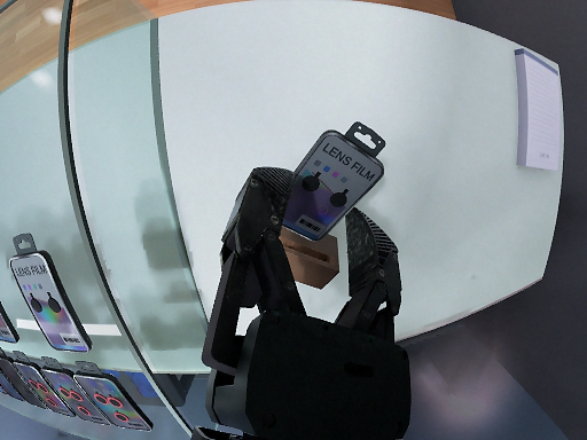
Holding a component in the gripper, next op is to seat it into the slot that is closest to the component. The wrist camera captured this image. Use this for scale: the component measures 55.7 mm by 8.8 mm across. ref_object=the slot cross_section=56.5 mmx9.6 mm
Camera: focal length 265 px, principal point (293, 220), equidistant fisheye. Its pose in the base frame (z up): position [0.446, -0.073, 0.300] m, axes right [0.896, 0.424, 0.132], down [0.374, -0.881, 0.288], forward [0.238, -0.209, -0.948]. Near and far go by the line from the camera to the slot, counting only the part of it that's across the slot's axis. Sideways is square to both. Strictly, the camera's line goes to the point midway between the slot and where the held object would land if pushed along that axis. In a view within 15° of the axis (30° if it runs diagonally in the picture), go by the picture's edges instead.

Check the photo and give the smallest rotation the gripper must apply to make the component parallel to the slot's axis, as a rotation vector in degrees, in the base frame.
[1, -3, 5]
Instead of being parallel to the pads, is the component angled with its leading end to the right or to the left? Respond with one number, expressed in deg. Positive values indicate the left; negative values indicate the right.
1
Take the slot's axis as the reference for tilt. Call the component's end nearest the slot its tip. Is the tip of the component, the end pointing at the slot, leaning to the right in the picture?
No
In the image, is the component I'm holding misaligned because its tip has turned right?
No
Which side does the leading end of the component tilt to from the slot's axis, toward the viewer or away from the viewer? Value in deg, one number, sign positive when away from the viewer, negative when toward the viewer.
-3
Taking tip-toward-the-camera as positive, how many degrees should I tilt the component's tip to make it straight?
-3 degrees
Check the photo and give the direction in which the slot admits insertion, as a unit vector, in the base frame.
[0.00, -0.90, -0.44]
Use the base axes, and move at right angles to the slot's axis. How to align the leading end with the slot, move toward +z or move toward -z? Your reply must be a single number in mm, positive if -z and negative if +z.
-2
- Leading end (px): (291, 228)
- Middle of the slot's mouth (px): (303, 249)
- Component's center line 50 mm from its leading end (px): (325, 188)
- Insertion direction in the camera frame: [-0.44, 0.66, 0.61]
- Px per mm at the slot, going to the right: 1.1
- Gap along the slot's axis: 16 mm
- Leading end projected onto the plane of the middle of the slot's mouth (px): (283, 240)
